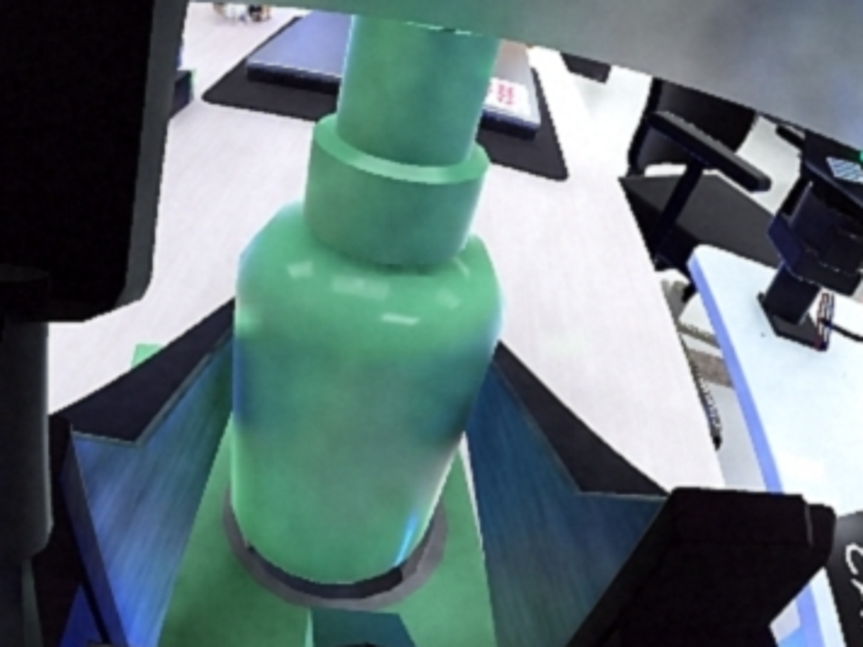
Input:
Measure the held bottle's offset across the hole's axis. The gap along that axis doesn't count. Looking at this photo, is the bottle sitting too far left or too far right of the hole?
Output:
It's sitting too far left.
